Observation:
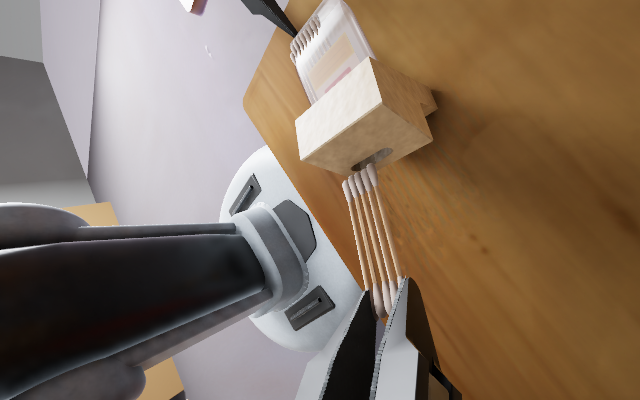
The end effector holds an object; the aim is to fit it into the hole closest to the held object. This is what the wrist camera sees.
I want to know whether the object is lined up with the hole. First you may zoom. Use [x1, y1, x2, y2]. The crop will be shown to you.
[240, 40, 490, 290]
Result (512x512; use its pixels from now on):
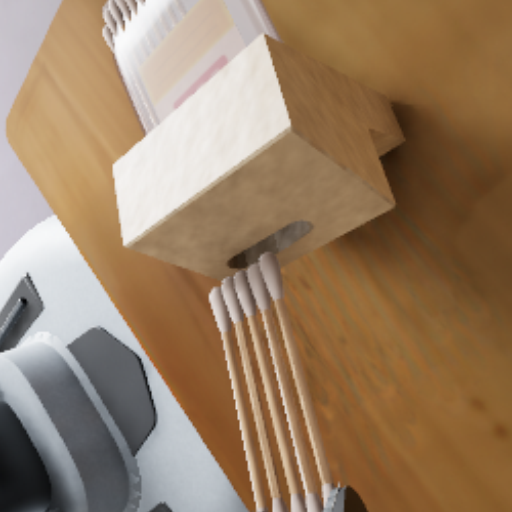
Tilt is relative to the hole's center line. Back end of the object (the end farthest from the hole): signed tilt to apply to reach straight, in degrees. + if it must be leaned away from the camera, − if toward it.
7°
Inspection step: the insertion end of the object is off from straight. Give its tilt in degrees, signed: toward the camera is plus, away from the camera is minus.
-7°
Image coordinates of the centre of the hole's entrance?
[269, 246]
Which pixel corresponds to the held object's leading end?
[242, 269]
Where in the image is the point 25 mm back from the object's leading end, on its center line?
[263, 358]
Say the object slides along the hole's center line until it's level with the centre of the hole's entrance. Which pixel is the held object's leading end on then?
[238, 254]
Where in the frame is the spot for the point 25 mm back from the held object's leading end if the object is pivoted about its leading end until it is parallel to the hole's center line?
[263, 363]
